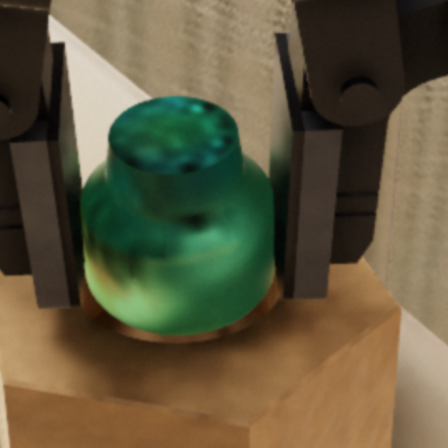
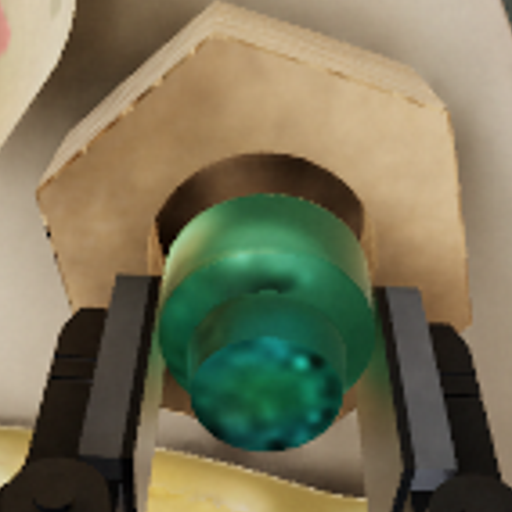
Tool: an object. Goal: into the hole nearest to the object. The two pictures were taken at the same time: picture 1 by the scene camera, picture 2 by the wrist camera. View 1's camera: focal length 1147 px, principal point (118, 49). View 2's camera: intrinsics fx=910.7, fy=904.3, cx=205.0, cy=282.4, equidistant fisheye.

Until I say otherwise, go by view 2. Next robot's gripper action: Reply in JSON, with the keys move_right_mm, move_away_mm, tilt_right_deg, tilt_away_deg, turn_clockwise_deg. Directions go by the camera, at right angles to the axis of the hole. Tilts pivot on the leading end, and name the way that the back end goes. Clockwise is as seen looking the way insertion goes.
{"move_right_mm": -0.4, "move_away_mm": -1.9, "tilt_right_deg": 3, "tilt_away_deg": -8, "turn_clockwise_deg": 0}
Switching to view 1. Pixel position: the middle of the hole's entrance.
(176, 273)
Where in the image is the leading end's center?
(179, 267)
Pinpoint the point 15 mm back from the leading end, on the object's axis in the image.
(176, 199)
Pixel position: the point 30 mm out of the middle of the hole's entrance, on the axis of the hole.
(172, 117)
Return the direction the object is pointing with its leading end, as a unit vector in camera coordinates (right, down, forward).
[0.07, 0.84, 0.54]
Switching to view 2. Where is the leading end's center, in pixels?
(266, 279)
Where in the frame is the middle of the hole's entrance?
(262, 261)
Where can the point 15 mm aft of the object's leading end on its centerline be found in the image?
(266, 337)
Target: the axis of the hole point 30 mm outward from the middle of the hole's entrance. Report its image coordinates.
(270, 359)
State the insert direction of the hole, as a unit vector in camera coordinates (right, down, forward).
[0.03, -0.44, 0.90]
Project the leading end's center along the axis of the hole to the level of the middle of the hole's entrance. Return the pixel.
(266, 272)
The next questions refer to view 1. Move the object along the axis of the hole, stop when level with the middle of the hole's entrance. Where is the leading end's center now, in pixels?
(180, 279)
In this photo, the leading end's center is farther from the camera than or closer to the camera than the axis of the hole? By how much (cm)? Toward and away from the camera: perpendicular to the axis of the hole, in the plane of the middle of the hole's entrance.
0.18 cm closer
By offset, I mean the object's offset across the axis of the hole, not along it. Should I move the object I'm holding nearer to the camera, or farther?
I should move it farther.
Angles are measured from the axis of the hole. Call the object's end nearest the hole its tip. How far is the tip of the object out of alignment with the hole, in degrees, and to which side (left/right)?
1.5 degrees, right
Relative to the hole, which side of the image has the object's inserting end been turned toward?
Right
